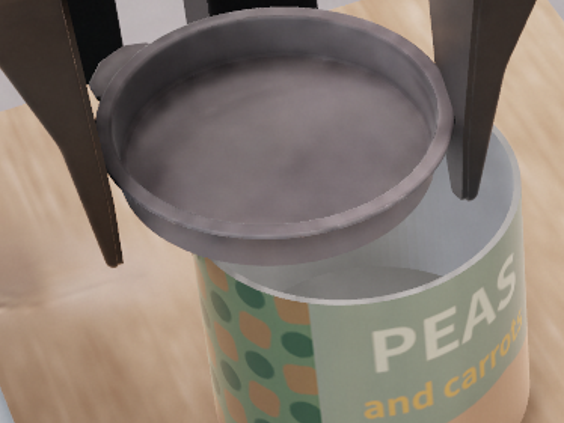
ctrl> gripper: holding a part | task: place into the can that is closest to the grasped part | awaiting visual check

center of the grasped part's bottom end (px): x=276, y=158
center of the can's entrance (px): x=352, y=189
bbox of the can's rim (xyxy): [193, 86, 513, 301]
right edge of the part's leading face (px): x=435, y=145
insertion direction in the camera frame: [0.09, 0.75, 0.65]
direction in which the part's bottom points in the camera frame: [0.04, 0.77, 0.64]
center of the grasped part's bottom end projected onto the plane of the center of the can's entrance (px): x=281, y=191
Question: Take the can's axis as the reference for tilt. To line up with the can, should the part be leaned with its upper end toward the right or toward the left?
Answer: Its upper end should be leaned toward the left.
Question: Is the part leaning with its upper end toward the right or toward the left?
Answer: Its upper end is leaning toward the right.
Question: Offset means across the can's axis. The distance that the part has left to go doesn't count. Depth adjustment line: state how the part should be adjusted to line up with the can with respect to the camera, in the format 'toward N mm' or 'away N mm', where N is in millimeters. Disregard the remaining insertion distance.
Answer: toward 1.9 mm
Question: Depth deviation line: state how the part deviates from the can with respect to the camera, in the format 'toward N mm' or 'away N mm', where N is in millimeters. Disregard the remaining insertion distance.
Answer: away 1.9 mm
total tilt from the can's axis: 3 deg
